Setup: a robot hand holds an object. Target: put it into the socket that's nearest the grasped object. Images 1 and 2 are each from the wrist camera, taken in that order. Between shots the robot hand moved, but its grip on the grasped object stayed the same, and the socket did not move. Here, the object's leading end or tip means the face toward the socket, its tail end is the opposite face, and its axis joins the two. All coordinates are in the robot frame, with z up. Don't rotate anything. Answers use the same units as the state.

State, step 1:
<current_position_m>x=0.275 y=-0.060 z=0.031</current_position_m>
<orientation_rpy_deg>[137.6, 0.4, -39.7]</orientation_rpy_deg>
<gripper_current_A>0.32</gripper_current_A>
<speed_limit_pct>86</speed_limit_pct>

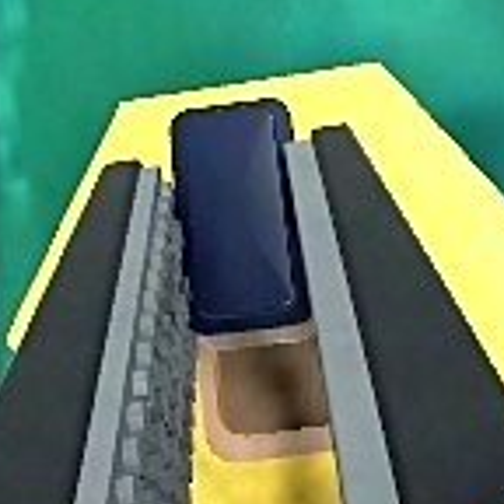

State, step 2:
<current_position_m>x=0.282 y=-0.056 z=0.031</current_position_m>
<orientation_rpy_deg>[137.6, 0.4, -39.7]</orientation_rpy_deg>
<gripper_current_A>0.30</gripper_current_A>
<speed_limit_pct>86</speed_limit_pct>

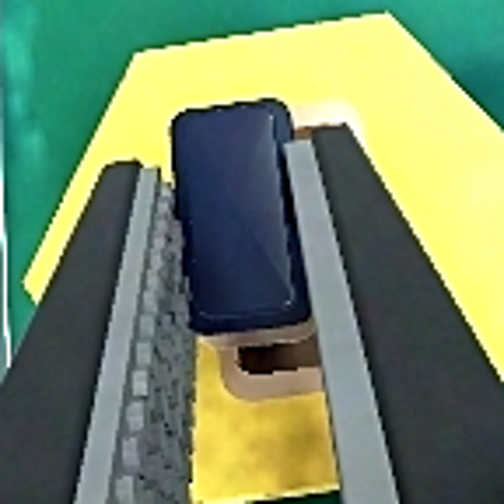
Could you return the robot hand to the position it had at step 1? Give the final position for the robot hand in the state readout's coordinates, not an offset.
x=0.275 y=-0.060 z=0.031
